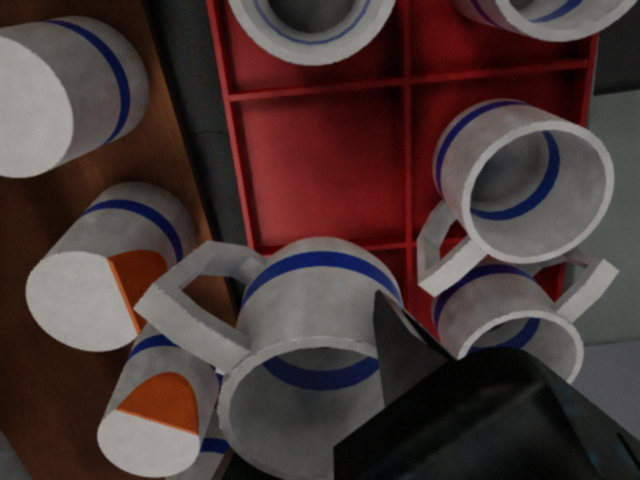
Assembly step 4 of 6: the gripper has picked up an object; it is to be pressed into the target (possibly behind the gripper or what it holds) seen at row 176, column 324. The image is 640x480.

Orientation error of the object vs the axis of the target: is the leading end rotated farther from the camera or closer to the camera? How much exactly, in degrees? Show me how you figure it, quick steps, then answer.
Leading end at (322, 293)
50 mm back along its center line: (322, 396)
If it were straight, that would be at (326, 387)
The difference has a component of 8.5 px farther from the camera
At about 2.76 px/mm, that's 8.5 / 2.76 = 3.1 mm
Its back end leans asin(3.1 / 50) = 4° that way, so its leading end points closer to the camera
Answer: 4 degrees closer
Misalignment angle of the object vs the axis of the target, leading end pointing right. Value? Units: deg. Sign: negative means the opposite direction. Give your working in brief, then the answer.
Leading end at (322, 293)
50 mm back along its center line: (322, 396)
If it were straight, that would be at (326, 387)
The difference has a component of 4.5 px left
At about 3.57 px/mm, that's 4.5 / 3.57 = 1.3 mm
Its back end leans asin(1.3 / 50) = 1° that way, so its leading end points right
Answer: +1
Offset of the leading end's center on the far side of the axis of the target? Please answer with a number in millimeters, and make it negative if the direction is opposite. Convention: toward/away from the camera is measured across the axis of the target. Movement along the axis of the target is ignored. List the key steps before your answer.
Leading end at (322, 293), target at (324, 176)
Gap along the axis ≈ 61.1 mm
Pushed straight in, it lands at (319, 227)
Its miss has a component of 50.1 px farther from the camera
Scale that way ≈ 1.98 px/mm
Offset = 50.1 / 1.98 = 25.3 mm
Answer: +25.3
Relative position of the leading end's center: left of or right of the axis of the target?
left
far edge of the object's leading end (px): (325, 344)
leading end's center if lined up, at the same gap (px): (328, 230)
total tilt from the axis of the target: 4 degrees
